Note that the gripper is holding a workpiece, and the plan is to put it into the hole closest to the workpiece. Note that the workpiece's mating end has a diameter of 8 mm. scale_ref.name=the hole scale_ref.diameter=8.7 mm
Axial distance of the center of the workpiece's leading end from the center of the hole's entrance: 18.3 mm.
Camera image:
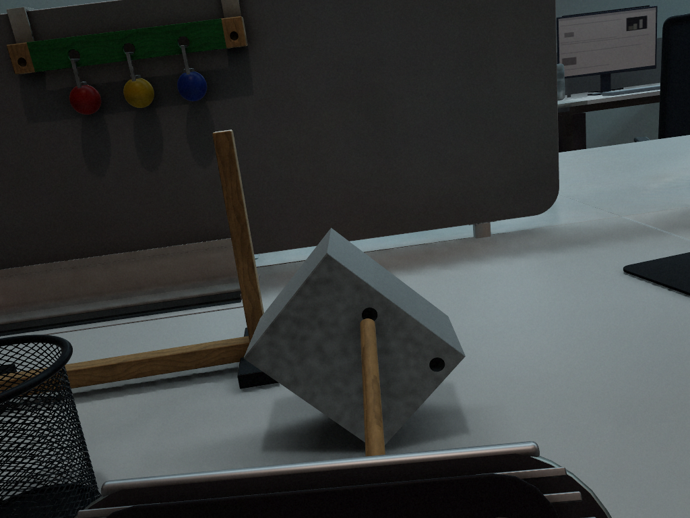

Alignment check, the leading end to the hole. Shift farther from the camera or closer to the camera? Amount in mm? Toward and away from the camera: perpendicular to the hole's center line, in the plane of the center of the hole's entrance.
farther, 3 mm
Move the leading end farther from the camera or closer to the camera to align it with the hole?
farther
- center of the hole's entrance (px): [369, 315]
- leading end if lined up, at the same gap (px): [370, 327]
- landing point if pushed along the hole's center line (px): [366, 310]
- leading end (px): [367, 323]
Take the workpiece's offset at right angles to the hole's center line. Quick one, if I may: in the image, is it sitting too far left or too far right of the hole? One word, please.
left
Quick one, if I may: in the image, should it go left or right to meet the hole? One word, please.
right
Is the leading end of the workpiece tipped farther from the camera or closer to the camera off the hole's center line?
closer
